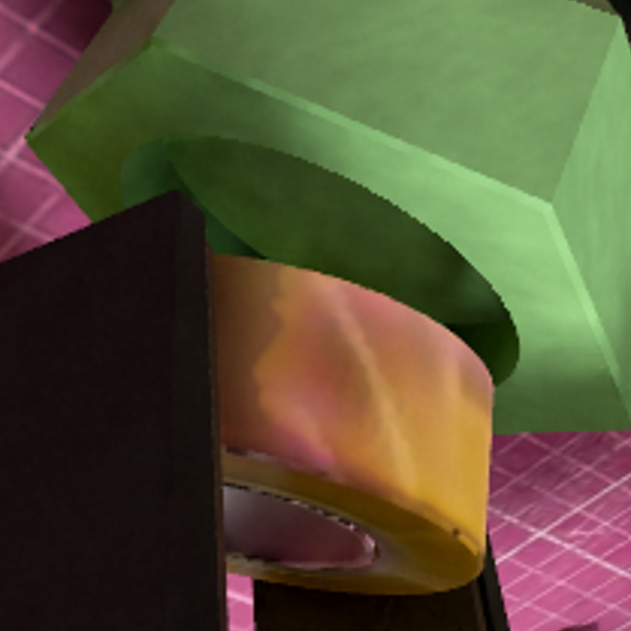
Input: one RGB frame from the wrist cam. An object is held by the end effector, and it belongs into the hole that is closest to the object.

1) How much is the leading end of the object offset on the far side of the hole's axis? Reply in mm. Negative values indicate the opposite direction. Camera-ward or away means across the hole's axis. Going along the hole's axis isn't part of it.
-4
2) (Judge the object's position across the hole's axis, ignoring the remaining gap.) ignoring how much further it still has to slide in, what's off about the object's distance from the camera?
it's too close
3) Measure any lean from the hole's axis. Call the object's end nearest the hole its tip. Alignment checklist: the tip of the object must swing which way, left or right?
right
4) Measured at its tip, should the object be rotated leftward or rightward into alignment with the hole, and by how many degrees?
Rightward, 15°
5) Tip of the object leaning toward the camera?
No
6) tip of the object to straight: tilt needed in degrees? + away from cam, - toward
-2°
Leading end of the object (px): [258, 357]
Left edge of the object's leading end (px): [38, 302]
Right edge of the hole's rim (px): [506, 380]
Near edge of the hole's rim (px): [353, 181]
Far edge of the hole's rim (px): [272, 342]
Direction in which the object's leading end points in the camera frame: [0.21, -0.80, 0.56]
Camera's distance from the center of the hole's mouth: 12.1 cm
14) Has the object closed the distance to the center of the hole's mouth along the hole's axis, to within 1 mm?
No
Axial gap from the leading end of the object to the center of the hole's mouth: 12 mm
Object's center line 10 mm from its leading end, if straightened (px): [212, 448]
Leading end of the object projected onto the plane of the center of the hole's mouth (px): [308, 256]
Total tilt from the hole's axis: 16 degrees
